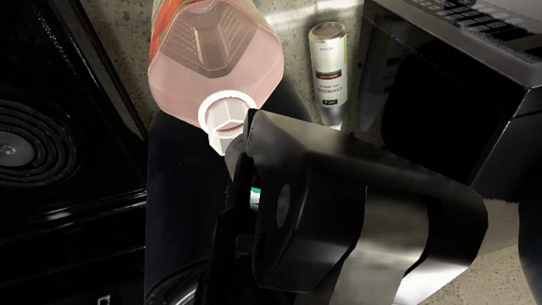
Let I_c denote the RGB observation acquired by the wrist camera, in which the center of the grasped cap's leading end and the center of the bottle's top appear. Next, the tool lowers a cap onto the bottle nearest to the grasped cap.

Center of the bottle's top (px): (234, 139)
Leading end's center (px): (255, 151)
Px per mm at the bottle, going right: 2.0
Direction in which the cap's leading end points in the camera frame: [-0.34, -0.66, 0.67]
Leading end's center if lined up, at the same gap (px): (237, 150)
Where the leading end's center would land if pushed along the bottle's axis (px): (252, 140)
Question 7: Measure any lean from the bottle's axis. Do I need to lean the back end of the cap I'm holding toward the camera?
Yes.
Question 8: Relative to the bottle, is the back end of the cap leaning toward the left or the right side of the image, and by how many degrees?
Toward the right side, 5 degrees
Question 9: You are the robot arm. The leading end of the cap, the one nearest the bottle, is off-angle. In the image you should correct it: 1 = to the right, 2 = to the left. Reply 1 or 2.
1
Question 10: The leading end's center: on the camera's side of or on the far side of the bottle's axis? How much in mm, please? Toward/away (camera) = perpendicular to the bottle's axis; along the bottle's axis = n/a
Far side, 4.3 mm
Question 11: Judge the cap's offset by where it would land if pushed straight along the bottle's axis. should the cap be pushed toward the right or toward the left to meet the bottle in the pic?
toward the left
